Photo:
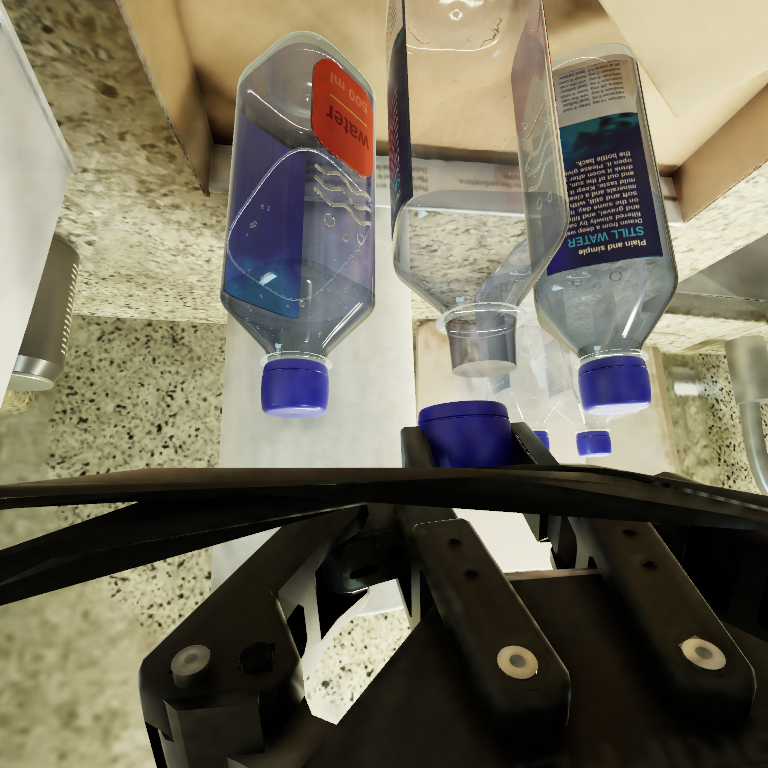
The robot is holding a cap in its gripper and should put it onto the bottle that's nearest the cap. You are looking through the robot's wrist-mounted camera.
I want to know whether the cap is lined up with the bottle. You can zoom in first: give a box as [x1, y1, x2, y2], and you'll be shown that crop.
[300, 280, 530, 510]
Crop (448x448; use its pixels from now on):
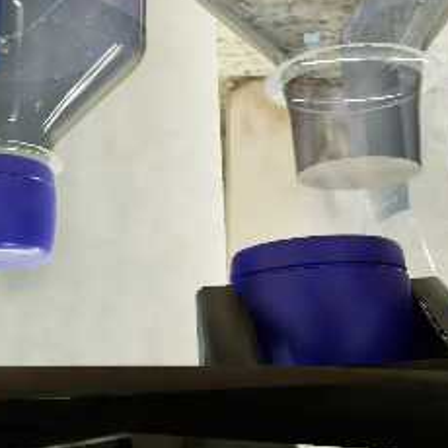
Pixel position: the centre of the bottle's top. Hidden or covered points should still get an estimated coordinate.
x=358, y=175
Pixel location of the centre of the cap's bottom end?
x=315, y=251
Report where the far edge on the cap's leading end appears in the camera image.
x=318, y=265
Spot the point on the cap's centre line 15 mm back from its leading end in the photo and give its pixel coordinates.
x=322, y=339
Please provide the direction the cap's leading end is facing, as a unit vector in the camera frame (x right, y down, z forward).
[-0.05, -0.97, 0.24]
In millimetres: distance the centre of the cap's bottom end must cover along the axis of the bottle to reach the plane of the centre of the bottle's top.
17 mm
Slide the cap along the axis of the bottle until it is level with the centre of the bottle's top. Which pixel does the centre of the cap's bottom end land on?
x=309, y=159
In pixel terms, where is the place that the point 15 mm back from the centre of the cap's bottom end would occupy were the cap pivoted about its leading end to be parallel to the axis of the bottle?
x=320, y=339
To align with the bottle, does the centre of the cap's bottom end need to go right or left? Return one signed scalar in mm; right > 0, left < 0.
9
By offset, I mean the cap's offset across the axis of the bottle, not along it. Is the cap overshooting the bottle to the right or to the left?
left
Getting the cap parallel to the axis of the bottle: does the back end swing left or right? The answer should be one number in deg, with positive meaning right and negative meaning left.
-1.2
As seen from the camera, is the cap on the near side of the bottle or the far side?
near
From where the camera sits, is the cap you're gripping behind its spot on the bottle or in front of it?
In front
